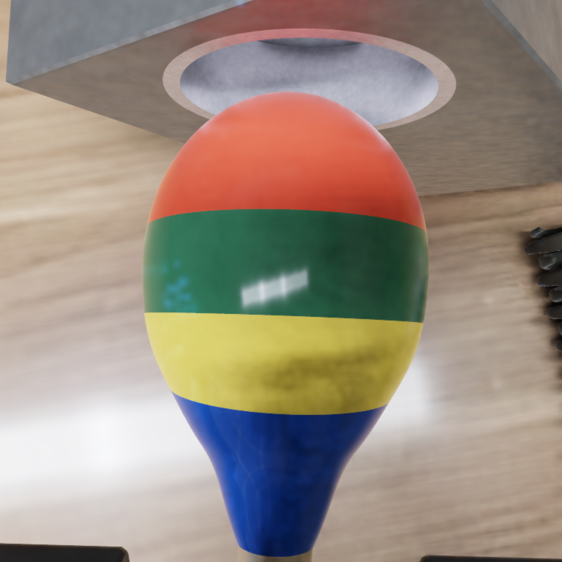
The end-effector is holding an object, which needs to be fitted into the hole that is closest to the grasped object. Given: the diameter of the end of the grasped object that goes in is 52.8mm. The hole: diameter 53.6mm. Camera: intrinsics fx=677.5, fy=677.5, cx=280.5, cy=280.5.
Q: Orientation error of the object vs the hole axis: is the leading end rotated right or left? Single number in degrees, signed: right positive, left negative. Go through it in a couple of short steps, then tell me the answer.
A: Leading end at [292, 96]
50 mm back along its center line: [282, 340]
If it were straight, that would be at [284, 341]
The difference has a component of 1.9 px left
At about 4.97 px/mm, that's 1.9 / 4.97 = 0.4 mm
Its tail end leans asin(0.4 / 50) = 0° that way
Final answer: 0

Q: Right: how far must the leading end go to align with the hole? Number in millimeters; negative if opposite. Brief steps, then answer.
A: Leading end at [292, 96], hole at [308, 93]
Gap along the axis ≈ 2.3 mm
Pushed straight in, it lands at [292, 85]
Its miss has a component of 15.9 px left
Scale that way ≈ 4.81 px/mm
Offset = 15.9 / 4.81 = 3.3 mm
Final answer: 3.3

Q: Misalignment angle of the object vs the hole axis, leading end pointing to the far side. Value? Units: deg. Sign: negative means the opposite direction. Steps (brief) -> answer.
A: If it were straight, the object would be seen about 70° from end-on
It's seen about 74° from end-on
Its tail end leans 74 - 70 = 4° to the far side, so its leading end points to the near side
Final answer: -4

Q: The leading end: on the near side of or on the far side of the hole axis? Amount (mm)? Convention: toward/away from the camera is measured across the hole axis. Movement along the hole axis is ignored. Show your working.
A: Leading end at [292, 96], hole at [308, 93]
Gap along the axis ≈ 2.3 mm
Pushed straight in, it lands at [292, 85]
Its miss has a component of 7.3 px to the near side
Scale that way ≈ 1.73 px/mm
Offset = 7.3 / 1.73 = 4.2 mm
Final answer: 4.2 mm to the near side

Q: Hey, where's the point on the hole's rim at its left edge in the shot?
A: [181, 89]

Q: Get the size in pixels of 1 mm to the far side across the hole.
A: 1.7

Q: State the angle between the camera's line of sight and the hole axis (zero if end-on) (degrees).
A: 70

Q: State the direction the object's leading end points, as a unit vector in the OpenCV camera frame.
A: [0.04, -1.00, 0.02]

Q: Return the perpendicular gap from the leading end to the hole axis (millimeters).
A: 5.3
